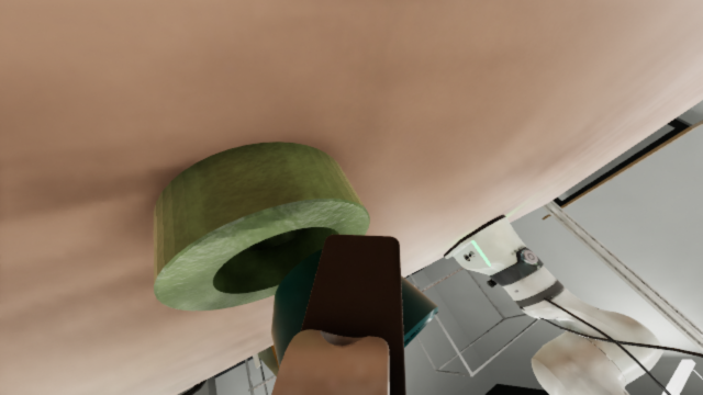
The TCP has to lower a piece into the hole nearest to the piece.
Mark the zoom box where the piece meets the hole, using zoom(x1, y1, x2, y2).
zoom(90, 75, 410, 395)
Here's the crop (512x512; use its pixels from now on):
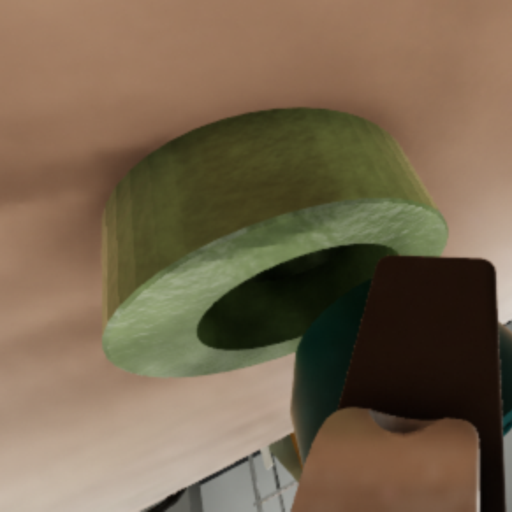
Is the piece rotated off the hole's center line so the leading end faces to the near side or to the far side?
Far side
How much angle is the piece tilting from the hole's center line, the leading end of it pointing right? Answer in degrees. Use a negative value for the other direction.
-10
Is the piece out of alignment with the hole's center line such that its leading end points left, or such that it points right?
Left
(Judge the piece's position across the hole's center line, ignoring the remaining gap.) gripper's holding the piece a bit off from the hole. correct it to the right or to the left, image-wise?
to the left
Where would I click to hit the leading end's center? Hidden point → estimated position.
(365, 322)
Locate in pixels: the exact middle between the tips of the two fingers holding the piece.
(441, 314)
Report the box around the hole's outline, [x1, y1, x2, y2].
[197, 243, 401, 349]
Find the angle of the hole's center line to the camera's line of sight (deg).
69 deg
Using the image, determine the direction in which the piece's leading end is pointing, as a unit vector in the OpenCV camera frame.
[-0.59, -0.58, 0.56]
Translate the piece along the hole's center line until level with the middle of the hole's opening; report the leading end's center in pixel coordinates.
(351, 286)
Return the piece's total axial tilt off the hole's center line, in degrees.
14 deg
